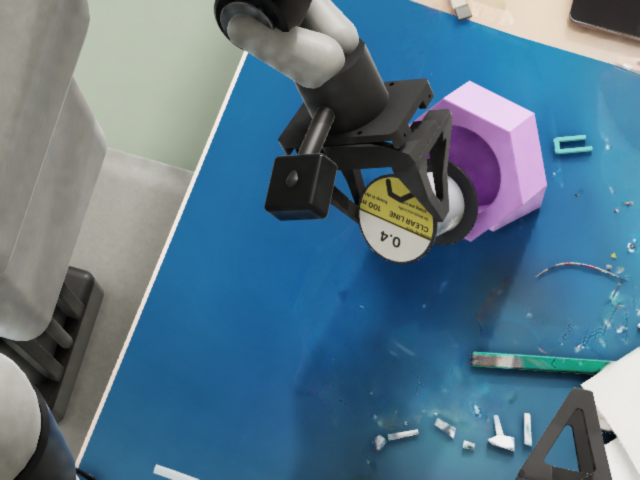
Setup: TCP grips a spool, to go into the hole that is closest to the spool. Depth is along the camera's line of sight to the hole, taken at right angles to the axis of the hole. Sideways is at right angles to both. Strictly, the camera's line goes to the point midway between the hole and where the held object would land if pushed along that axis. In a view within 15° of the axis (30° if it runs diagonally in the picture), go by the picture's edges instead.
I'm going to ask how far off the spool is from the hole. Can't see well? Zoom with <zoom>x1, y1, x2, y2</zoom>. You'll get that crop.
<zoom>310, 70, 550, 310</zoom>
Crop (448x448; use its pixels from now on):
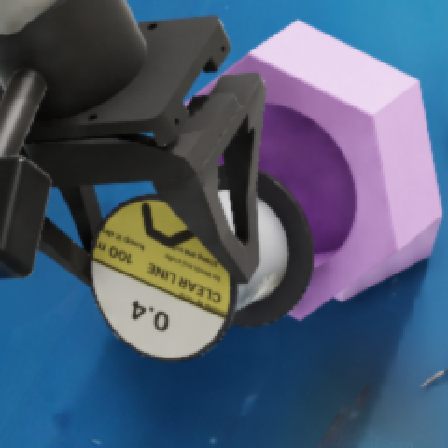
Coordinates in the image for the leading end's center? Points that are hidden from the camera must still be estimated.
(242, 244)
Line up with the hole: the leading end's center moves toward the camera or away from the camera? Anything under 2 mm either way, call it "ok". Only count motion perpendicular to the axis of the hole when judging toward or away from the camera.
toward
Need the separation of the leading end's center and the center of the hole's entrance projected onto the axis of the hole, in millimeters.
11
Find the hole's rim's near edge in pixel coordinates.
(335, 141)
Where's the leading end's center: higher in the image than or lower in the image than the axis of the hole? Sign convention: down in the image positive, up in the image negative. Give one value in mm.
10
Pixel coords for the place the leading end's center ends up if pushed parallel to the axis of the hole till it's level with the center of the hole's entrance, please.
(254, 235)
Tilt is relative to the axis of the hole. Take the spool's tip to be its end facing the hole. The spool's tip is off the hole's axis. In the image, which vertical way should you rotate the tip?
Up
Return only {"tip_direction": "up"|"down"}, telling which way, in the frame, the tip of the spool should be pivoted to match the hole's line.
{"tip_direction": "up"}
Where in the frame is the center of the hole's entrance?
(274, 188)
